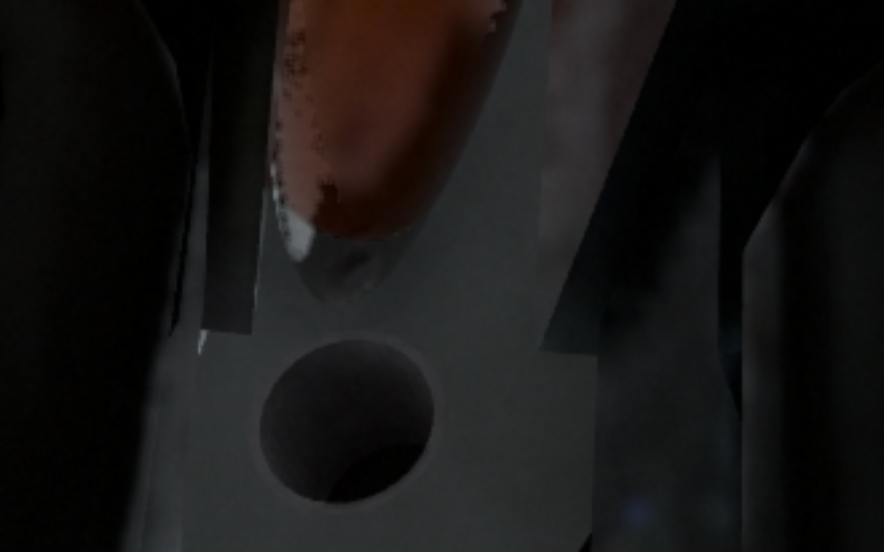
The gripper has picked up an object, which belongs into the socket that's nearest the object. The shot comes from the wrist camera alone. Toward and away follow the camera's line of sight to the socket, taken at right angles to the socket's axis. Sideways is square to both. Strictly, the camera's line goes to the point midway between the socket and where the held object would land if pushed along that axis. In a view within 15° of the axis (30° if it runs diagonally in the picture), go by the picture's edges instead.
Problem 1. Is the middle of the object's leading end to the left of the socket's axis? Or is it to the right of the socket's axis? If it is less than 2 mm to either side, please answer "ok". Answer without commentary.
right

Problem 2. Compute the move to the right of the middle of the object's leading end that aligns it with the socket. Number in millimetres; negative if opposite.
-3.5
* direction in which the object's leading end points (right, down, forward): [-0.15, 0.46, 0.88]
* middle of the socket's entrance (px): (346, 419)

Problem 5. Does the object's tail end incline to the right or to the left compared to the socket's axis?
right
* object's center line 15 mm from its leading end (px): (359, 164)
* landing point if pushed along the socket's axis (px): (366, 343)
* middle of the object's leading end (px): (336, 282)

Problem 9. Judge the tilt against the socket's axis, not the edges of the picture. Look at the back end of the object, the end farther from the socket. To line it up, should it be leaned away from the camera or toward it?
Away

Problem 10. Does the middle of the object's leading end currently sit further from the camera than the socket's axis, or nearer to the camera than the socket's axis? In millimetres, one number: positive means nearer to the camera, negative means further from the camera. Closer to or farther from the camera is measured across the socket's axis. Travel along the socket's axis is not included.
-4.4
